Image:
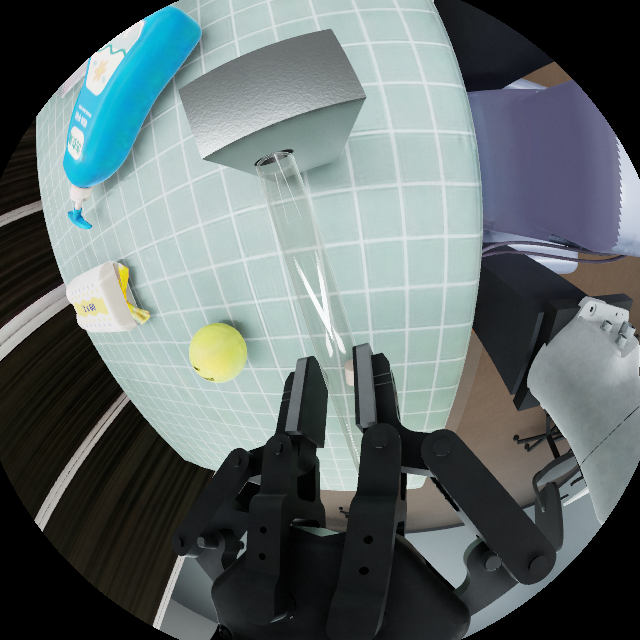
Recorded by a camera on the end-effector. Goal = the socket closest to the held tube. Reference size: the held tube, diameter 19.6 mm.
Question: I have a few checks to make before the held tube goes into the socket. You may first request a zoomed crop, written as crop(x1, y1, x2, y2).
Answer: crop(180, 140, 400, 360)
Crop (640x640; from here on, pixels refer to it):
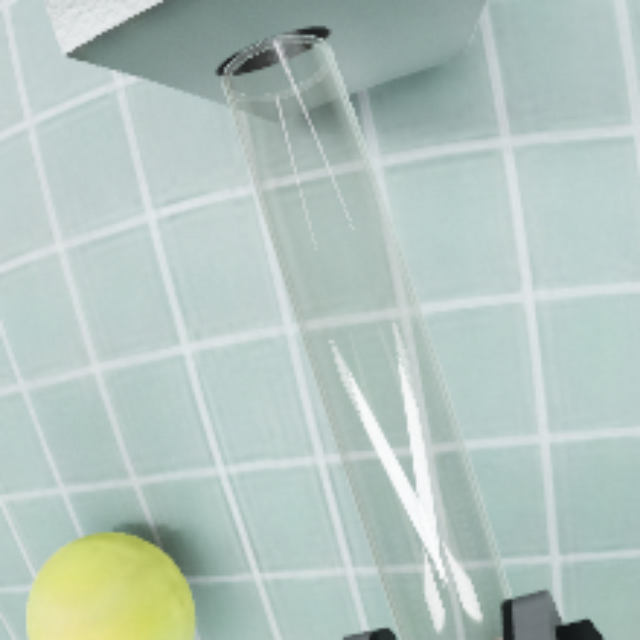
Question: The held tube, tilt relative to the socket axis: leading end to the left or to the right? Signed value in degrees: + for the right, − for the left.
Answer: 2
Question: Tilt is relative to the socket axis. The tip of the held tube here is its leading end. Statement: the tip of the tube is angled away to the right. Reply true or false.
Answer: true
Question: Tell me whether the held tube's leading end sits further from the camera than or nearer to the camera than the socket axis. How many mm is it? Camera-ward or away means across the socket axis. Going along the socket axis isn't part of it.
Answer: Hard to tell from this view: somewhere between 7.0 mm nearer and 3.0 mm further. A closer look or another angle would help.
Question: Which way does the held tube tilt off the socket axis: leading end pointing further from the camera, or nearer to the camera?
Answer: further
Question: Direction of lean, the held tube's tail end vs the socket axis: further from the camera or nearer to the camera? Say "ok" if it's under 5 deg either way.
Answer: nearer
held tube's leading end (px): (277, 67)
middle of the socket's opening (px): (273, 51)
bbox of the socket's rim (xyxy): [216, 26, 330, 76]
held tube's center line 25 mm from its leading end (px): (318, 190)
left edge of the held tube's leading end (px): (222, 87)
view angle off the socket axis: 76 deg
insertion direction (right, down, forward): [-0.33, -0.84, -0.44]
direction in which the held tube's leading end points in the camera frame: [-0.31, -0.94, -0.12]
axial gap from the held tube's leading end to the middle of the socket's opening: 3.3 mm
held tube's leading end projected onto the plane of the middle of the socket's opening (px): (270, 50)
